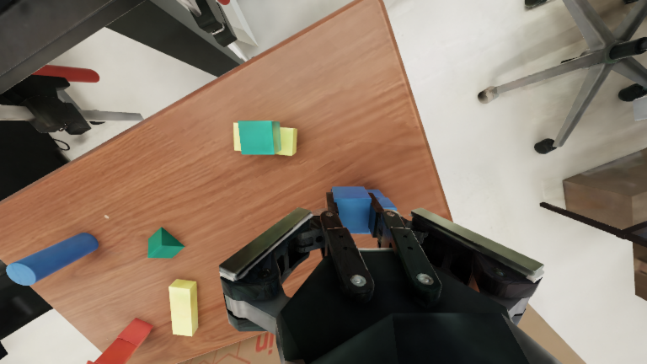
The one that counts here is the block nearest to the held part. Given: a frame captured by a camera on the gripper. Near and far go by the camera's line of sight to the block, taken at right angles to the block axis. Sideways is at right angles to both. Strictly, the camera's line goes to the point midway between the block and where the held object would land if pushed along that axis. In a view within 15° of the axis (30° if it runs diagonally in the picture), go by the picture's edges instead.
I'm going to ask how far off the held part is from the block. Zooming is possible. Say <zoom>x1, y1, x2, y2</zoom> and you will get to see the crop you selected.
<zoom>270, 110, 430, 270</zoom>
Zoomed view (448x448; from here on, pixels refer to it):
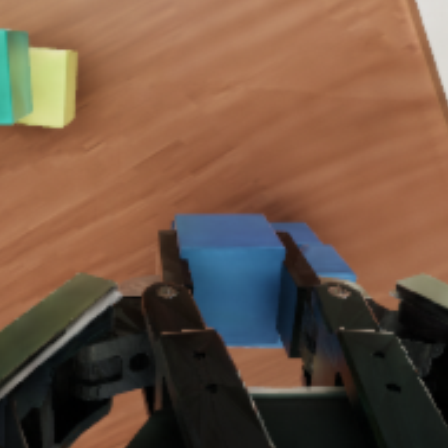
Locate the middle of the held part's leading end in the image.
(217, 256)
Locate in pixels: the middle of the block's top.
(266, 311)
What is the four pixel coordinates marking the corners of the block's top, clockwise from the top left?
(180, 271), (358, 274), (348, 350), (178, 347)
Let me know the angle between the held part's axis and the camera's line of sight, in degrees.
25 deg
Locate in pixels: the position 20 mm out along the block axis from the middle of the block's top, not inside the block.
(278, 341)
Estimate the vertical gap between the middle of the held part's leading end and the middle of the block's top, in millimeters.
4.8 mm
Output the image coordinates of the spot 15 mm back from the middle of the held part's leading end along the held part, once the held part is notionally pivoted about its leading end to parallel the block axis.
(222, 275)
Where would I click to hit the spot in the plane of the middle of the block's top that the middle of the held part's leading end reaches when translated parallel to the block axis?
(215, 251)
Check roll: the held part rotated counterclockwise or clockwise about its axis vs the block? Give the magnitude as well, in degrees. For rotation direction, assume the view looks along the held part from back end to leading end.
Counterclockwise, 1 deg
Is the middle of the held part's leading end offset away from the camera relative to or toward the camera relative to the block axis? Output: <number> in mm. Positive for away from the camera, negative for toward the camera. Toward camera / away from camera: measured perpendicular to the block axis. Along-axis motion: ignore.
-27.4
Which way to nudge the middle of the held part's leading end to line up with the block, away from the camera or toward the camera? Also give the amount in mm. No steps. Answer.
Away, 27.4 mm
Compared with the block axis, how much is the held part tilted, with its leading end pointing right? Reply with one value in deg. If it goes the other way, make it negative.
-1
